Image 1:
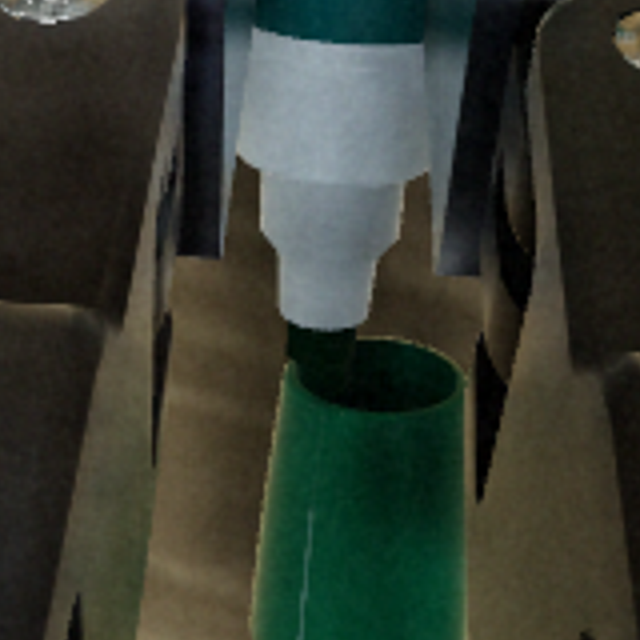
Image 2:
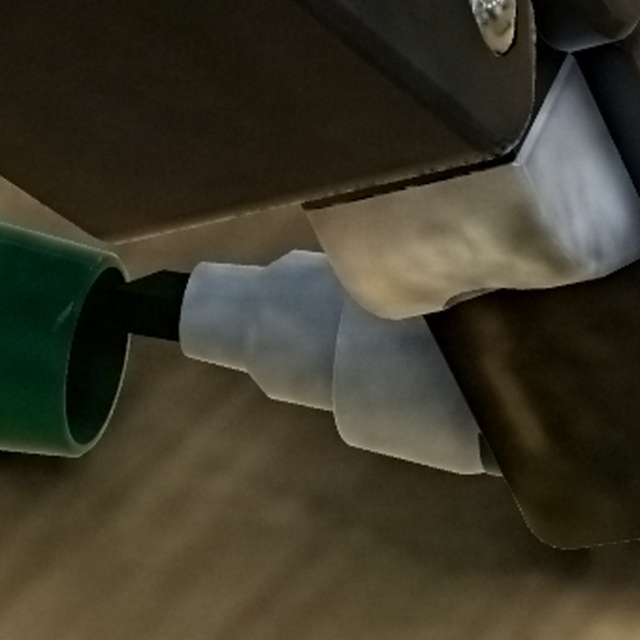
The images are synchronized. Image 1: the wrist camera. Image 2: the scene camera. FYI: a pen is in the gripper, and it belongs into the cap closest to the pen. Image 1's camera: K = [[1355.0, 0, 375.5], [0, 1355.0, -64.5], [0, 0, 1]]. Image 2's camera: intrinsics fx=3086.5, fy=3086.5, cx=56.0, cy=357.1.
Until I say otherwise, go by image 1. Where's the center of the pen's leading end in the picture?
(330, 381)
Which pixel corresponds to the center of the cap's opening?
(377, 373)
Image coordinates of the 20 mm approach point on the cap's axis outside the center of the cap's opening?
(394, 141)
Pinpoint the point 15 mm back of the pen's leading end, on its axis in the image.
(343, 206)
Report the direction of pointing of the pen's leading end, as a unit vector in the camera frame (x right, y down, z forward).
[-0.08, 0.99, 0.15]
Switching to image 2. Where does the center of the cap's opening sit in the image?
(97, 355)
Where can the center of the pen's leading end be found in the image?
(116, 301)
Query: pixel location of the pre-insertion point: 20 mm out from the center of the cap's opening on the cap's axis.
(354, 404)
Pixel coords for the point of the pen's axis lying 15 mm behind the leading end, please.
(305, 333)
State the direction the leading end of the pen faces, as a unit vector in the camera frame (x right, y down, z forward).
[-0.93, -0.16, 0.33]
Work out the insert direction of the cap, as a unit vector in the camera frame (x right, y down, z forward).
[-0.93, -0.18, 0.32]
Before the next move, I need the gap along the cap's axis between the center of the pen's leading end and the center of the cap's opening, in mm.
0.2
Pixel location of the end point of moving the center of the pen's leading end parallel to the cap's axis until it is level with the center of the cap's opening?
(114, 301)
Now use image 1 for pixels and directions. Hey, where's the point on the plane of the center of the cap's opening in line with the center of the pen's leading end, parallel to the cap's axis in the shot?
(330, 383)
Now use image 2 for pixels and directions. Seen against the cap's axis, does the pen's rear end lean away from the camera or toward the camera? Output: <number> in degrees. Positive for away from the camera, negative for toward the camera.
-1
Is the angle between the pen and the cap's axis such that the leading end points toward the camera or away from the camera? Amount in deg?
1 degree away
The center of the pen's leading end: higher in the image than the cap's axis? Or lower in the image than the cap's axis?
Higher
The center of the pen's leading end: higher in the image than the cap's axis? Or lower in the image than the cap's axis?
Higher
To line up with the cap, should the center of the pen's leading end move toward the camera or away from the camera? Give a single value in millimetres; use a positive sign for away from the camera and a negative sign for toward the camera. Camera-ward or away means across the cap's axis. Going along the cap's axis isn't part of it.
-1.6
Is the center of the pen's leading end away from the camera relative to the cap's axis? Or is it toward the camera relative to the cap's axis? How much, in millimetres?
1.6 mm away
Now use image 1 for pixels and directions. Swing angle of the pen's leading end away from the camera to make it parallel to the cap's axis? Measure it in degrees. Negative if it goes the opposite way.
-1
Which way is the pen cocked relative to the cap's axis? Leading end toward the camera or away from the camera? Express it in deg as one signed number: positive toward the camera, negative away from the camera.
-1
